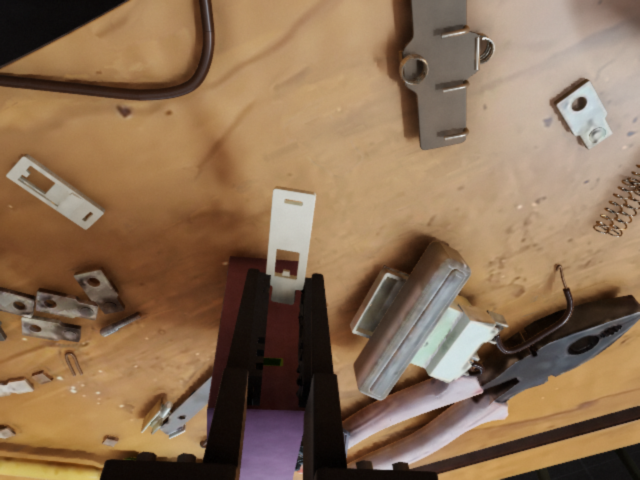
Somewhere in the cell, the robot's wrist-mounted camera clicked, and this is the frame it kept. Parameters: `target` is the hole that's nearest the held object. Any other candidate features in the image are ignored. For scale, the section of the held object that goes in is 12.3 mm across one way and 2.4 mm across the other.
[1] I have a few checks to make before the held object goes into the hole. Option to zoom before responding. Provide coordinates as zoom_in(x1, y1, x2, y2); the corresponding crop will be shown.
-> zoom_in(70, 170, 330, 430)
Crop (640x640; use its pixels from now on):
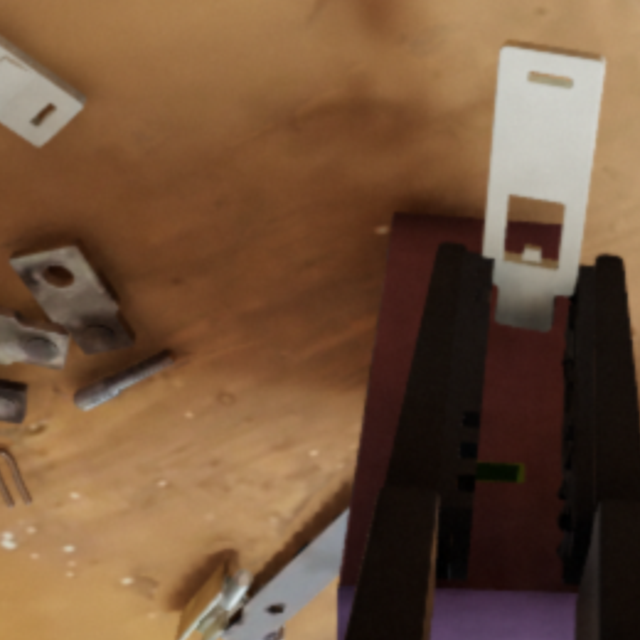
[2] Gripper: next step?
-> Tilt the held object's tail end 8 degrees toward the viewer, pivoting on its leading end. Turn it 11 degrees anticlockwise, as seen from its tail end. Shift the held object 4.3 mm to the left and 6.9 mm toward the viewer. Then slide it straight in.
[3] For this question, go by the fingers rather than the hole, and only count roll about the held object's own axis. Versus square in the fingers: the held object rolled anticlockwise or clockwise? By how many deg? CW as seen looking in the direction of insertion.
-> 9 degrees clockwise
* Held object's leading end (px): (523, 323)
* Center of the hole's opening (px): (473, 471)
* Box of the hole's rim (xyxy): [425, 460, 519, 482]
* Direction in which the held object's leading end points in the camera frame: [-0.13, 0.87, 0.47]
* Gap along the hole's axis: 22.6 mm
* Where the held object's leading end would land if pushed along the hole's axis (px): (508, 435)
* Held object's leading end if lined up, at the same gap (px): (486, 357)
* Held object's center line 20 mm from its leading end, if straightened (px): (540, 205)
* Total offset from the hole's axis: 8.1 mm
